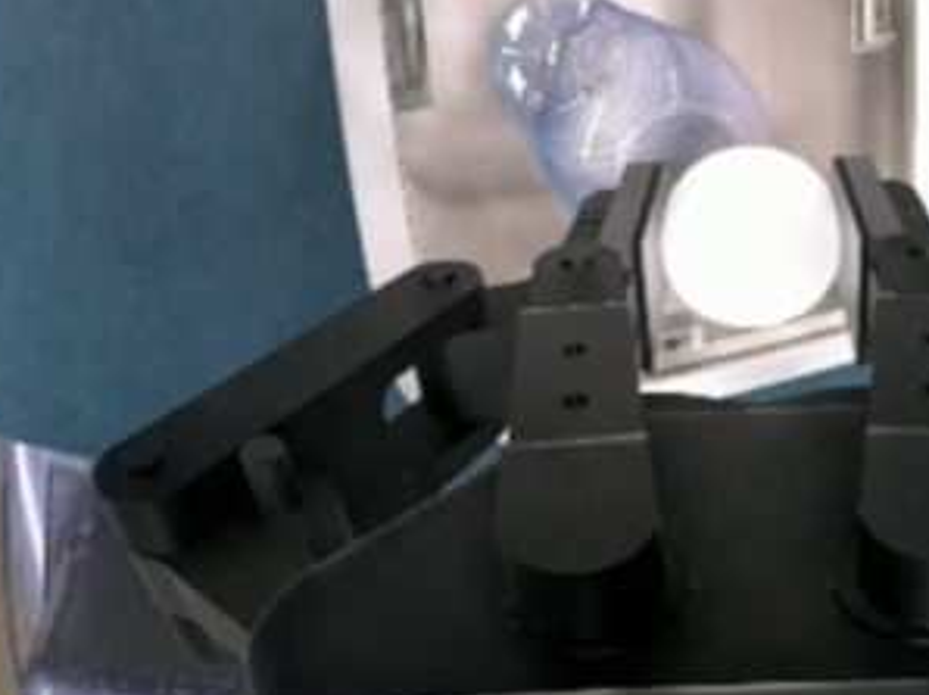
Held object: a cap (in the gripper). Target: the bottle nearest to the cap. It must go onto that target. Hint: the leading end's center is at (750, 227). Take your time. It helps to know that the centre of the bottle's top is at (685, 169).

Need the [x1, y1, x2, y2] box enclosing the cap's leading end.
[663, 145, 837, 302]
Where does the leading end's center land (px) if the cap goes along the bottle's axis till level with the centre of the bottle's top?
(687, 170)
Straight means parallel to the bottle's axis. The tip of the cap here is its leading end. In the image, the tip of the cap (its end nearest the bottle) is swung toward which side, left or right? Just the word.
right
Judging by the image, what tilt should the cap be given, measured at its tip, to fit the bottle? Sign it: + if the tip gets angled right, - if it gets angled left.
-22°
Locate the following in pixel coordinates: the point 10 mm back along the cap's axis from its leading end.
(751, 251)
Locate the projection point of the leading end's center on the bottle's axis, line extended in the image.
(748, 224)
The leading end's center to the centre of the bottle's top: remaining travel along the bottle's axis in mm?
35 mm
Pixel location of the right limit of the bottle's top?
(750, 160)
